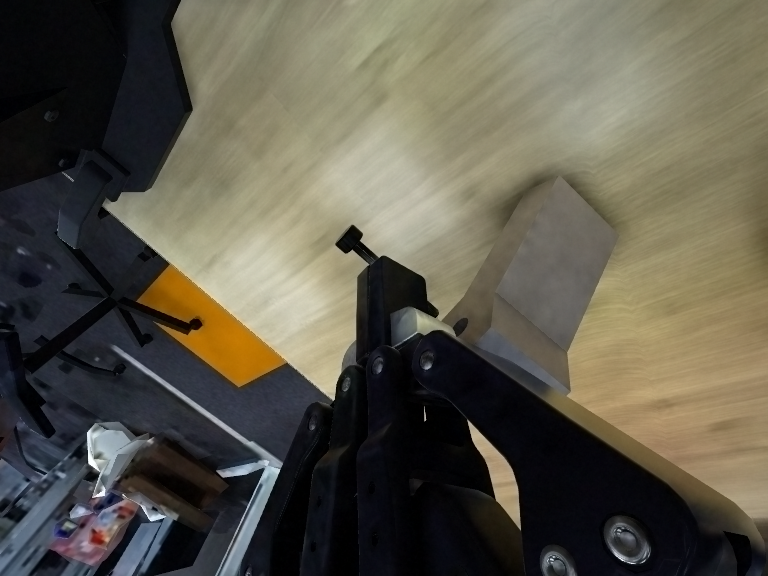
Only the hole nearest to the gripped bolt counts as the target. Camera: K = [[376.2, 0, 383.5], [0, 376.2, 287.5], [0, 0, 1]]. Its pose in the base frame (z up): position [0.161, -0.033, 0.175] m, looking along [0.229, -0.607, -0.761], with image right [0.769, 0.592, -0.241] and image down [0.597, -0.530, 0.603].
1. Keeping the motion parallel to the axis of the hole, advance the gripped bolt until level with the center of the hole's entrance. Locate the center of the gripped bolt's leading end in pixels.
(451, 327)
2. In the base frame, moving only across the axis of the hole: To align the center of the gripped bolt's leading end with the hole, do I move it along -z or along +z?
+z
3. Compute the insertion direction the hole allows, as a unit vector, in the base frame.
[1.00, 0.00, 0.00]
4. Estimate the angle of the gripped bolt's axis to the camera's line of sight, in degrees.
66°
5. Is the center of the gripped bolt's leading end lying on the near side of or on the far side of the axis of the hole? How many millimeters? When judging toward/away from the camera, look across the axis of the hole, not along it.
Far side, 4.9 mm
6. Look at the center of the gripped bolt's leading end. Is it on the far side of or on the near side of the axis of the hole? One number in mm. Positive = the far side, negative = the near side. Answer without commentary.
+4.9
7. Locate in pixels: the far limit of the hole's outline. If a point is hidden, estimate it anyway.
(455, 324)
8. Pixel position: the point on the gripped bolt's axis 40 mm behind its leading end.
(358, 247)
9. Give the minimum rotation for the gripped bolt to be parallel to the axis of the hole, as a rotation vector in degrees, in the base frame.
[0, 0, 3]
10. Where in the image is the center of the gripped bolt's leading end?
(436, 315)
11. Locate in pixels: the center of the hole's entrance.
(459, 327)
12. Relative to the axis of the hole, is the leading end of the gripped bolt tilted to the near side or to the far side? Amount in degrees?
Far side, 2°
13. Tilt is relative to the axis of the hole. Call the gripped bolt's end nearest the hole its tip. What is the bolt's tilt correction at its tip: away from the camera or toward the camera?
The tip needs 2° toward the camera.
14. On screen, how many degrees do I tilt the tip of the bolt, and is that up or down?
3°, up
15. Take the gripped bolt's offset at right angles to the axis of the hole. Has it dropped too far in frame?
Yes
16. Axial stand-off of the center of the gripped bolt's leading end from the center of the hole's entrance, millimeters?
8.4 mm
